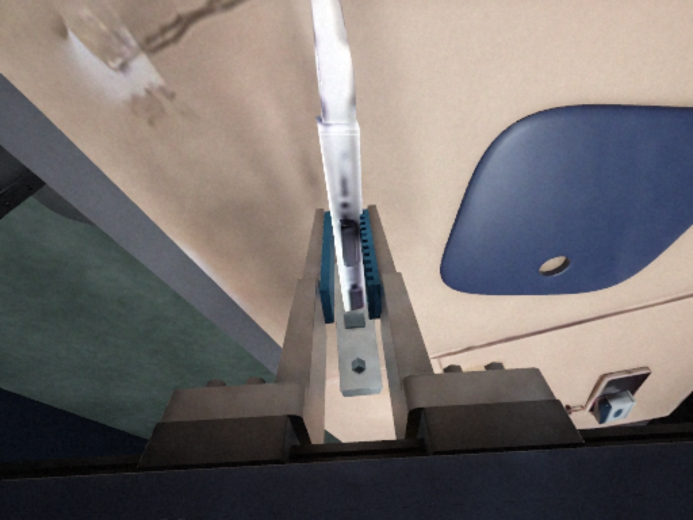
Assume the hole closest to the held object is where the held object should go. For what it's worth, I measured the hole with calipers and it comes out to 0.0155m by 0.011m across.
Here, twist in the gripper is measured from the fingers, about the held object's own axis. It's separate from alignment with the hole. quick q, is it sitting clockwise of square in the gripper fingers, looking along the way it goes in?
no
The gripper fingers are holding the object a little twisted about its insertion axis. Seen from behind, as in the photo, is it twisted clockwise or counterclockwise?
Counterclockwise
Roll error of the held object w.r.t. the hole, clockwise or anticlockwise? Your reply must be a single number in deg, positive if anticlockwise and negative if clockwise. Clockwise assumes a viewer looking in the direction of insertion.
5.9
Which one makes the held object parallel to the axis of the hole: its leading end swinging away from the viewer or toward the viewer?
away
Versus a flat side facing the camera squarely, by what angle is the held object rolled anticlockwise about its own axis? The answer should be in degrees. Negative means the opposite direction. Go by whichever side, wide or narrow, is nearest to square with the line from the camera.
7.0
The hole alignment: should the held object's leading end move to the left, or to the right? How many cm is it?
0.1 cm left
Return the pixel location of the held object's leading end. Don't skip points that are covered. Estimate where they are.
(354, 304)
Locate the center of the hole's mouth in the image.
(354, 320)
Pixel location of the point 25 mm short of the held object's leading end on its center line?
(352, 284)
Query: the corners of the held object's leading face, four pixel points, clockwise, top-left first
(343, 300), (363, 297), (365, 308), (345, 312)
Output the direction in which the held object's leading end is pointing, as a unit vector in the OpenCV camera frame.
[0.06, 0.59, 0.80]
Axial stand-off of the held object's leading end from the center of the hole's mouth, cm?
Unclear at this size: about 2.3 to 4.7 cm. A closer look would help.
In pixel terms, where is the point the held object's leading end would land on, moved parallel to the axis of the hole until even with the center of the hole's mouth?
(355, 319)
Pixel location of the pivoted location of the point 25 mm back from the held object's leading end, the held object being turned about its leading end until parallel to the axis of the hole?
(353, 289)
